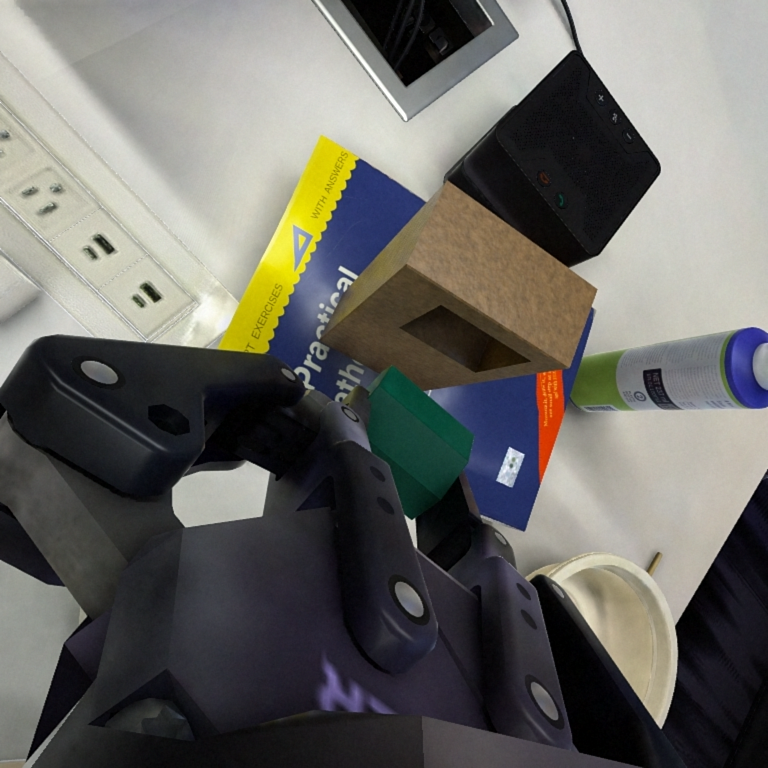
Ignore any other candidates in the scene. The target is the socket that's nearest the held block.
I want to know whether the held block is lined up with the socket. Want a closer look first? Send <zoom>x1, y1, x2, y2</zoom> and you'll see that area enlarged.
<zoom>290, 190, 590, 490</zoom>
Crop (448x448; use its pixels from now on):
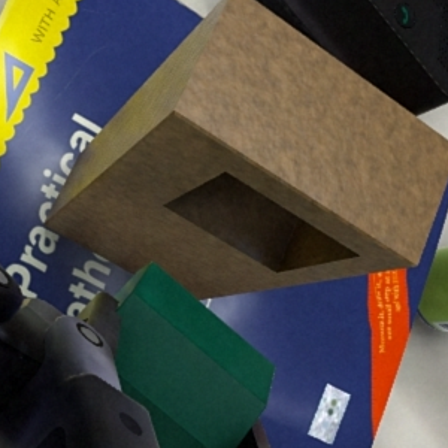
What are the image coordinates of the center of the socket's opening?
(254, 229)
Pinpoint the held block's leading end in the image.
(205, 316)
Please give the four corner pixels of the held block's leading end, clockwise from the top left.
(138, 269), (153, 259), (279, 367), (251, 365)
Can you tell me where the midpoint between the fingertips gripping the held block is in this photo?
(154, 384)
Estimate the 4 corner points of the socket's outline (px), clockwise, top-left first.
(162, 205), (225, 171), (361, 256), (276, 272)
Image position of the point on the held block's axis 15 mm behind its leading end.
(169, 362)
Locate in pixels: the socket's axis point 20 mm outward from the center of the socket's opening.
(226, 294)
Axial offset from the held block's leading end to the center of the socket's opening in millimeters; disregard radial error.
29 mm
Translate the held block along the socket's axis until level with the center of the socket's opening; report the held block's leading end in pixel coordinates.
(248, 216)
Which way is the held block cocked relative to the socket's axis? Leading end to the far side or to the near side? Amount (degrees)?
0°
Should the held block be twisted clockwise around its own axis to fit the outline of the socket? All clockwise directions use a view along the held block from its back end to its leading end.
Yes
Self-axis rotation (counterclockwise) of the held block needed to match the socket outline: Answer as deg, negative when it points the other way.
-8
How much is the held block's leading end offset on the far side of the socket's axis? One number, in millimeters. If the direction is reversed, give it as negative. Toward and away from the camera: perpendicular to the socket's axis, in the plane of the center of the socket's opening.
-6
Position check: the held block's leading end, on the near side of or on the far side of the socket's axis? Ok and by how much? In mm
6 mm to the near side
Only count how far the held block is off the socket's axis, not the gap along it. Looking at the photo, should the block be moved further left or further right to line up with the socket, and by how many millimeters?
Further right, 3 mm
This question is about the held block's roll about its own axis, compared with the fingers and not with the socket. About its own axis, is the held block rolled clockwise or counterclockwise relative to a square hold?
Counterclockwise
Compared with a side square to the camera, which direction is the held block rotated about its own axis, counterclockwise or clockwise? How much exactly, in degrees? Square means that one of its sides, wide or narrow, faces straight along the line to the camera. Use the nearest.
11° clockwise
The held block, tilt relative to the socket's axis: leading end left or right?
Right
